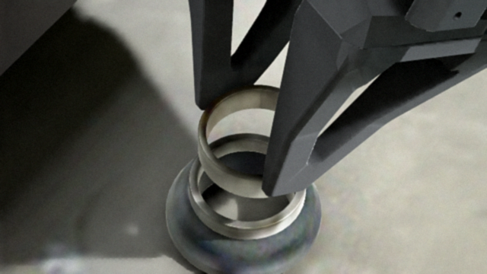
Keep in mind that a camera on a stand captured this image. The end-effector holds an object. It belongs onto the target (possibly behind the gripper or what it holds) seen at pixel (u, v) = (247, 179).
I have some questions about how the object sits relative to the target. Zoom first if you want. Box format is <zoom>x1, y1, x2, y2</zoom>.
<zoom>160, 14, 420, 274</zoom>
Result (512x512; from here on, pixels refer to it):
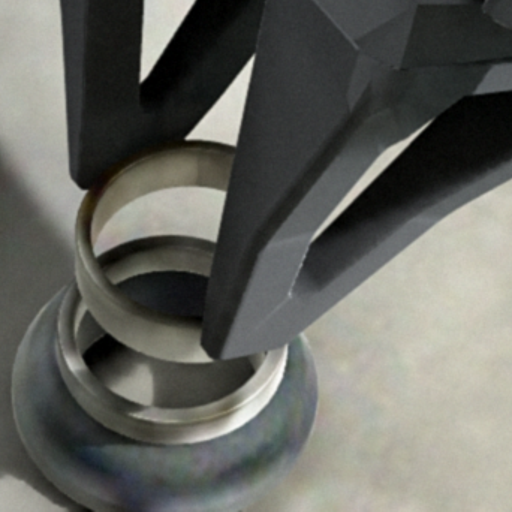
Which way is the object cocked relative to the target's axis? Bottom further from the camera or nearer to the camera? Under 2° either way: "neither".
neither
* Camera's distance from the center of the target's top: 39.3 cm
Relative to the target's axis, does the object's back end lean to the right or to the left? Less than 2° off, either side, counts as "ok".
ok
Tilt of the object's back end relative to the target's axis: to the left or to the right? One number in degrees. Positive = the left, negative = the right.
0
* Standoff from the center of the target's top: 13.2 mm
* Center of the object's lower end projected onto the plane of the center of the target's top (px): x=188, y=318
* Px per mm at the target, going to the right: 6.6
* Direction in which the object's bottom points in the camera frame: [-0.02, 0.59, 0.80]
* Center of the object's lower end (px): x=191, y=267
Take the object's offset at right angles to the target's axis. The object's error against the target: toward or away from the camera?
Away
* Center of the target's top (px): x=172, y=325
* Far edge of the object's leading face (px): x=196, y=175
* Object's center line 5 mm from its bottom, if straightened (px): x=192, y=246
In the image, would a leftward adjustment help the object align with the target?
Yes
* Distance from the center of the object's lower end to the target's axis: 2.8 mm
